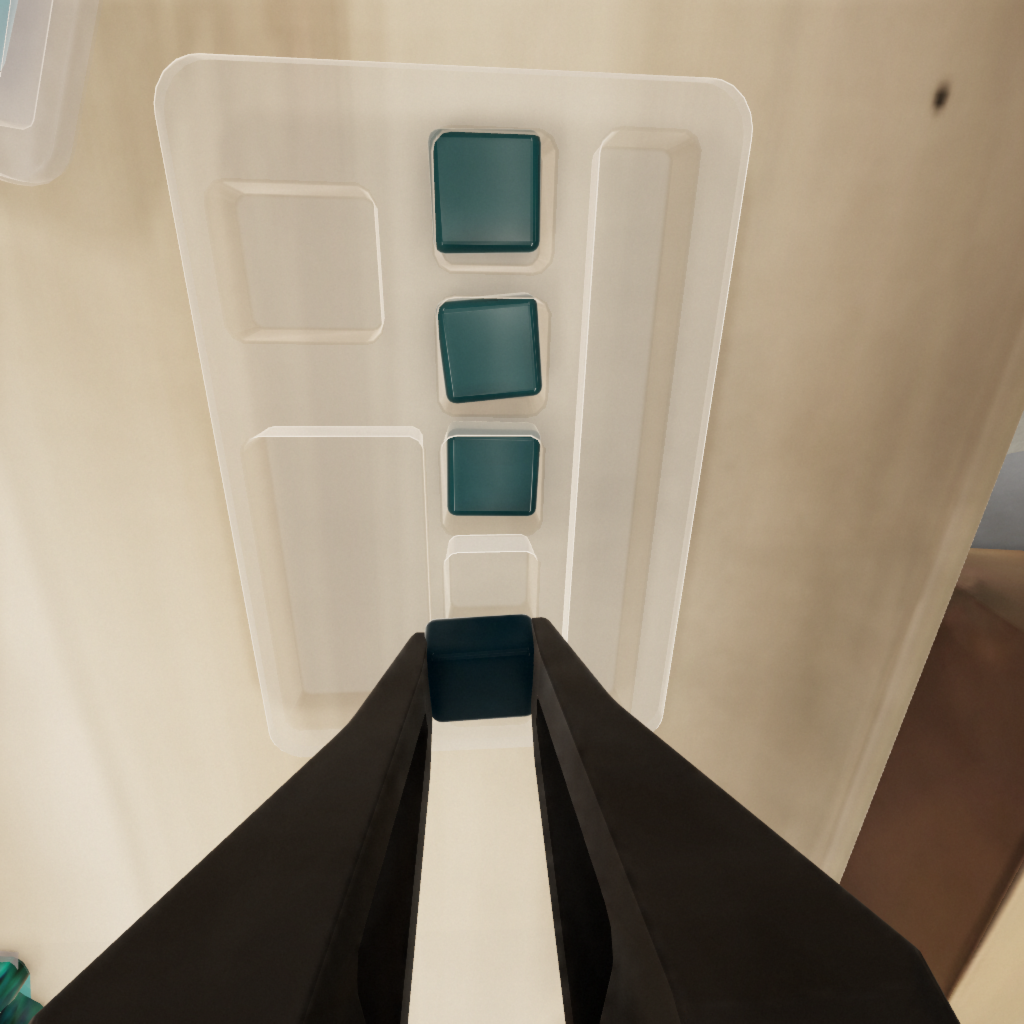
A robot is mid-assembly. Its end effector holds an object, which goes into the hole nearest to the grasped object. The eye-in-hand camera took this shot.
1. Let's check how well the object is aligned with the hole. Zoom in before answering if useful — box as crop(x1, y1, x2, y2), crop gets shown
crop(350, 470, 600, 720)
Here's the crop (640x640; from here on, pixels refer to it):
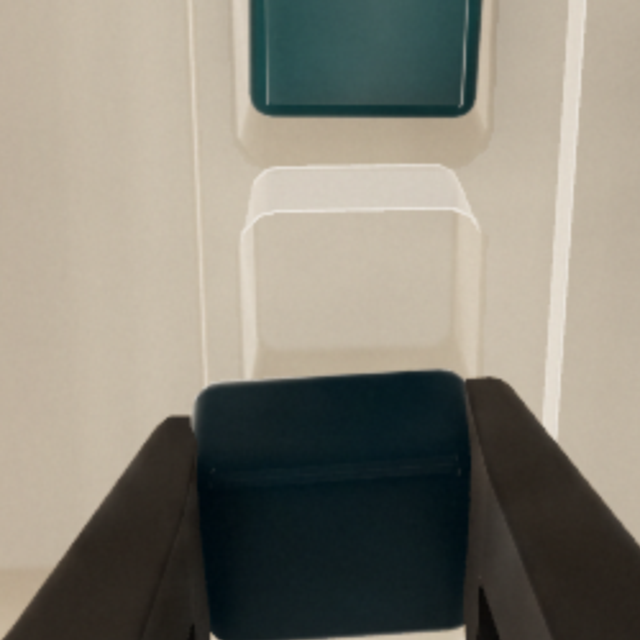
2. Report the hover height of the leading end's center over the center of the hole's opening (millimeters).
23.8 mm
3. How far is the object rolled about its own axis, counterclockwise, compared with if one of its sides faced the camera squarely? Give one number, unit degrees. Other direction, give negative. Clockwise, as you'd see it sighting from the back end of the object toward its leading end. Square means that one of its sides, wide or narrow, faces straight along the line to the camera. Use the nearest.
+0.3
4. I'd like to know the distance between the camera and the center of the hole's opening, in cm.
14.2 cm
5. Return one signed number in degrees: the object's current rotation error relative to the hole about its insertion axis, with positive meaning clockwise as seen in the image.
-2.6
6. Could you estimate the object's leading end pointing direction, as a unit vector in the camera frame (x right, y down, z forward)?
[-0.08, -0.57, 0.82]
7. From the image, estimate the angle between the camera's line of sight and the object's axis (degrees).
47.7°
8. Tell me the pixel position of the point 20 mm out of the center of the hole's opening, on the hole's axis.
x=374, y=454
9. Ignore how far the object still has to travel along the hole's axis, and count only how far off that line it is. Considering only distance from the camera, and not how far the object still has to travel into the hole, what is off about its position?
It is too close to the camera
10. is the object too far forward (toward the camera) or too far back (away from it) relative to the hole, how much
too far forward, 2.8 mm
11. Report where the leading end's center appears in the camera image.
x=335, y=458
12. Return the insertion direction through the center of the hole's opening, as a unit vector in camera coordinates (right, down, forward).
[-0.08, -0.40, 0.91]
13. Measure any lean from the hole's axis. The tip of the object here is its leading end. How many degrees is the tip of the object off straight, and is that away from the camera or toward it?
11.3°, toward the camera
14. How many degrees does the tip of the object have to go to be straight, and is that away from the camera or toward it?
11.3°, away from the camera
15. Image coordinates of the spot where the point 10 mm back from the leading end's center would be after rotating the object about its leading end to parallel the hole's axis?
x=339, y=543
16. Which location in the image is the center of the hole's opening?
x=362, y=323
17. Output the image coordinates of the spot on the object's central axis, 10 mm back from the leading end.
x=339, y=563
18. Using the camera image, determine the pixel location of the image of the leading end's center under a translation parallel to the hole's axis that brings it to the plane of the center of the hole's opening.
x=326, y=300
